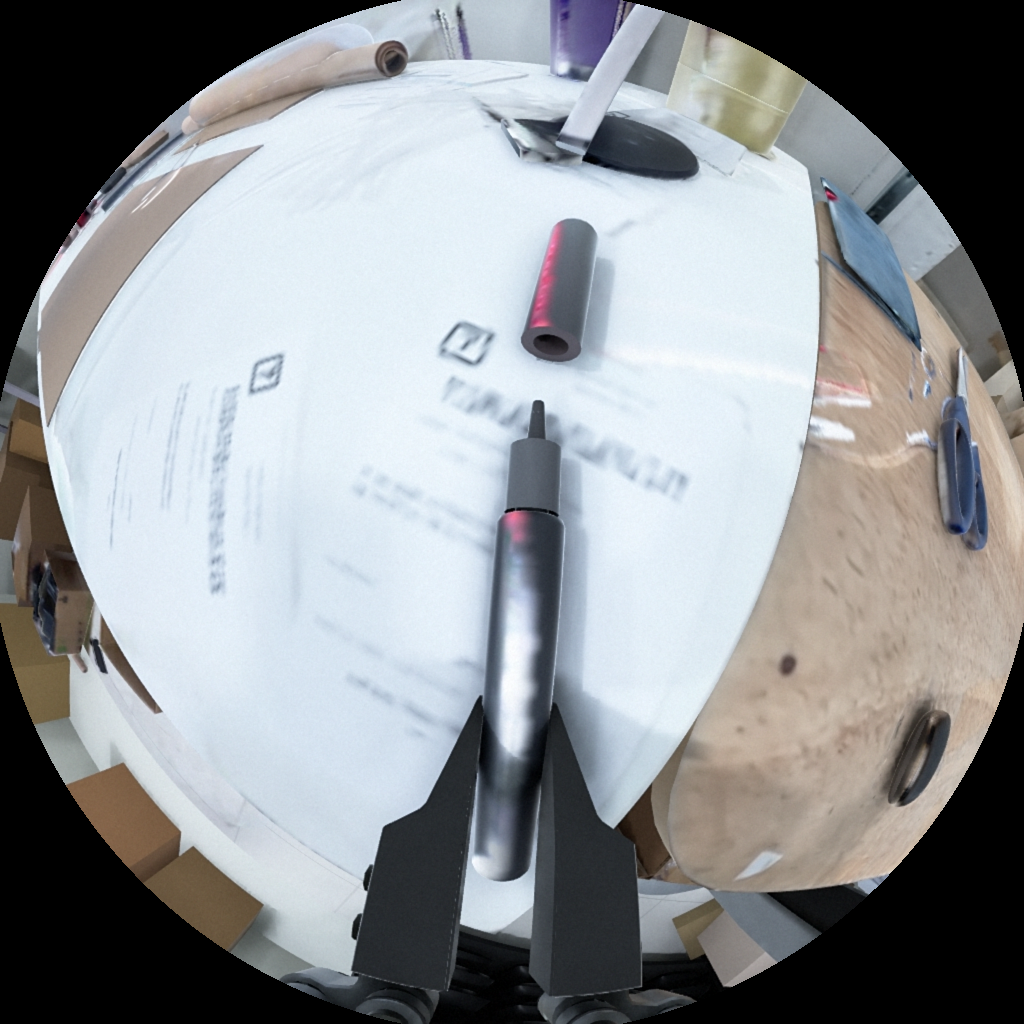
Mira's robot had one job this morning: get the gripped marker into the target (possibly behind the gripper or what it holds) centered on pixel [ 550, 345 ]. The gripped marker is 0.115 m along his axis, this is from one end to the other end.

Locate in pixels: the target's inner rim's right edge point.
(568, 349)
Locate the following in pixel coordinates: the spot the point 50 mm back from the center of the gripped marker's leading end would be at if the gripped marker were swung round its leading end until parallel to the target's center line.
(491, 614)
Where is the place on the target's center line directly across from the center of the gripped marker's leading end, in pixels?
(539, 398)
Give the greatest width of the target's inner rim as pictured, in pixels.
36 px
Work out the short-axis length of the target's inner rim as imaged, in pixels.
20 px
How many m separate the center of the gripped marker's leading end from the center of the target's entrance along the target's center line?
0.0156 m
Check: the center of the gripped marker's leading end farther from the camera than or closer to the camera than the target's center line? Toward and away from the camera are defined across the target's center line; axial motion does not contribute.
farther
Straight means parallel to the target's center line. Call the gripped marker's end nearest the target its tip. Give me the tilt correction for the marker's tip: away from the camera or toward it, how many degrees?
Toward the camera, 6°
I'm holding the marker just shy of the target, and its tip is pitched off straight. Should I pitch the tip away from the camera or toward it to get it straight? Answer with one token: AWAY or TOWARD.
TOWARD
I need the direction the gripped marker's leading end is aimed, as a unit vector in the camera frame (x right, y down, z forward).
[0.08, -0.97, 0.23]
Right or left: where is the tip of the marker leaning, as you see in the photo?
left
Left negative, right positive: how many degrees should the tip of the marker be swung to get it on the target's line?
8°
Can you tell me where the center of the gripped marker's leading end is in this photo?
(538, 402)
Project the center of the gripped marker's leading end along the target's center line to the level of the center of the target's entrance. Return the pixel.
(550, 349)
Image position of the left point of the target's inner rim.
(532, 341)
